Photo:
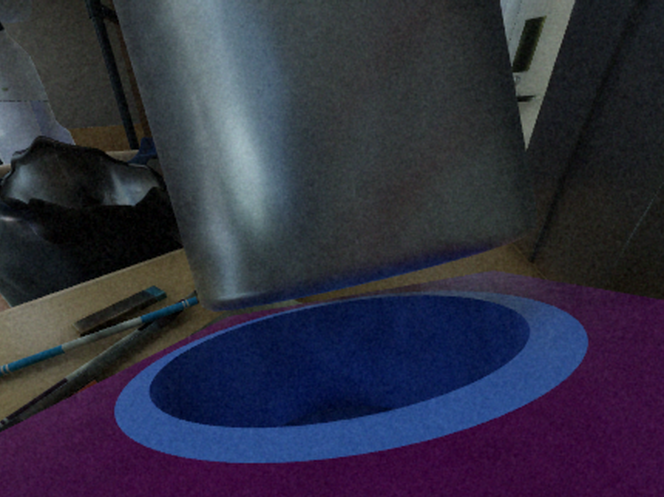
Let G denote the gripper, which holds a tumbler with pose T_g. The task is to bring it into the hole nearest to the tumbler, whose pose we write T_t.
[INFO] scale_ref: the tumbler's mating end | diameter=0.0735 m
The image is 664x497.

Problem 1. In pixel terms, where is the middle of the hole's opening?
(317, 332)
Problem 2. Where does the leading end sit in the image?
(345, 274)
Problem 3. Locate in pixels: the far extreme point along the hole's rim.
(319, 306)
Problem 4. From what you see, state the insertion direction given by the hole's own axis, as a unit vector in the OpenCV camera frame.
[0.22, 0.97, 0.10]
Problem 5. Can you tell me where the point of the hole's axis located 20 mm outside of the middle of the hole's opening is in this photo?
(299, 248)
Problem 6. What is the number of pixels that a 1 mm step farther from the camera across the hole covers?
1.1
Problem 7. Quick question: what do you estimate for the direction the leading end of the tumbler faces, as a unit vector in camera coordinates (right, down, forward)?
[0.25, 0.97, 0.07]
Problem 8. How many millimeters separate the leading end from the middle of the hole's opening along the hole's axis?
11.4 mm
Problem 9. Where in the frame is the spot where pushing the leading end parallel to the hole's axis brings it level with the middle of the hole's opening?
(354, 317)
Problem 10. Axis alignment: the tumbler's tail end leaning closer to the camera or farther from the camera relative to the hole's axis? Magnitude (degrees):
1 deg farther
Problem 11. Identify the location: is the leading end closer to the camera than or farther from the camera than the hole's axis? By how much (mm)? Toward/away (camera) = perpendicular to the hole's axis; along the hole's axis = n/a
8.7 mm farther
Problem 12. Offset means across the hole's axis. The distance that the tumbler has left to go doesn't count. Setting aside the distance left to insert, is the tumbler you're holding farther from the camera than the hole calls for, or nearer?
Farther
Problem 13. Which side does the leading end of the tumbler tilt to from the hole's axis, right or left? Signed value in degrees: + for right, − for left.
2
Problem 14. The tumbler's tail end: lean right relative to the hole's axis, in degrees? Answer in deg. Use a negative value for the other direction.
-2
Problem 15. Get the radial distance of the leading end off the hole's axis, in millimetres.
12.8
